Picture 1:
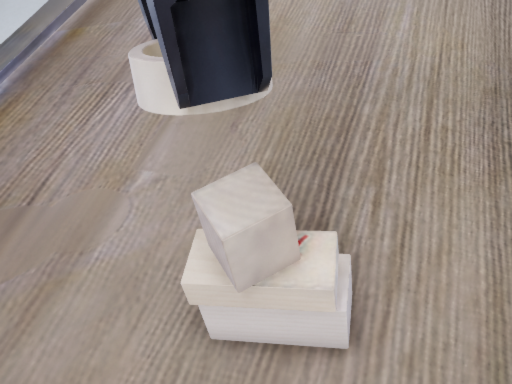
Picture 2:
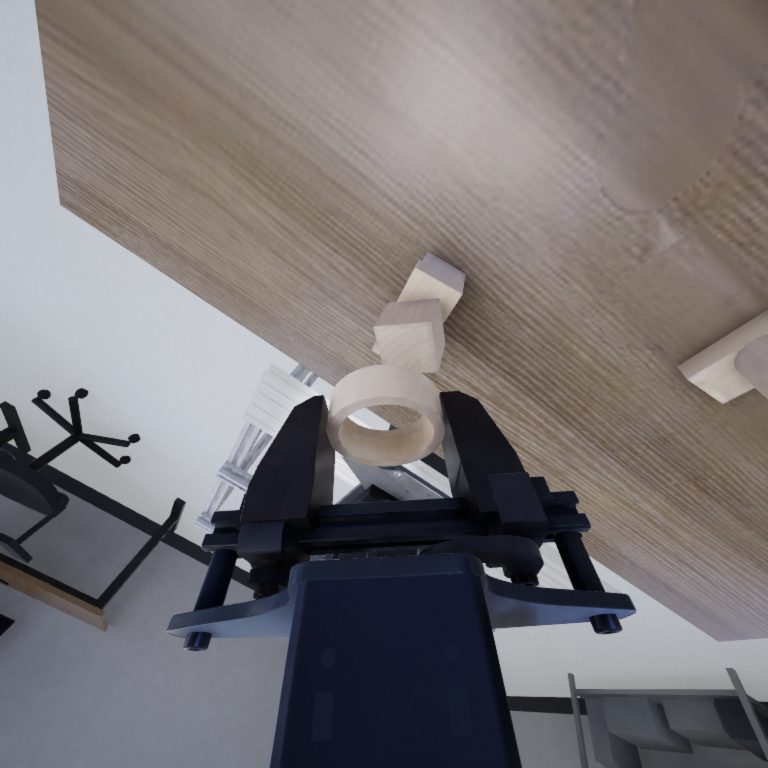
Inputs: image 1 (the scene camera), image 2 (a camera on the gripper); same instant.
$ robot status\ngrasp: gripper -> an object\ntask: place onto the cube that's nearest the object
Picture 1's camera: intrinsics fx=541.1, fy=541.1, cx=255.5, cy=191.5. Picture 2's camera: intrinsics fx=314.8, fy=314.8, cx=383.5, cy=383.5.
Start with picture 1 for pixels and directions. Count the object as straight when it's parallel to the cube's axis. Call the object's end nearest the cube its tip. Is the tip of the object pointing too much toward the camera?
Yes

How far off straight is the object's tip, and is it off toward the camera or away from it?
16.9°, toward the camera

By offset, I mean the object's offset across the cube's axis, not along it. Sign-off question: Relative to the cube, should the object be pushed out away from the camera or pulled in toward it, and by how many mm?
In toward the camera, 1.1 mm

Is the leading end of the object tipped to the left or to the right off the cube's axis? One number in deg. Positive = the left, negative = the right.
6.6
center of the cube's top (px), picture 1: [240, 197]
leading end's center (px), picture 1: [205, 93]
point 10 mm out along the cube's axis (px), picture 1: [234, 177]
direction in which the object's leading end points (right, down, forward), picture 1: [0.10, 0.89, 0.44]
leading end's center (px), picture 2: [385, 404]
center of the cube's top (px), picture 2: [405, 350]
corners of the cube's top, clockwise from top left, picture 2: [372, 326], [432, 321], [438, 373], [383, 374]
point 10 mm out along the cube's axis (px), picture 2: [401, 360]
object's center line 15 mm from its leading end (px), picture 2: [386, 436]
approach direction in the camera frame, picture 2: [0.26, -0.58, 0.77]
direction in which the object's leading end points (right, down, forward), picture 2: [-0.02, -0.70, 0.71]
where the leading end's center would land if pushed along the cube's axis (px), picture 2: [408, 346]
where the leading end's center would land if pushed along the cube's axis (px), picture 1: [233, 197]

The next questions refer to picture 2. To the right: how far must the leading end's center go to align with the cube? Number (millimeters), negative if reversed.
-0.6
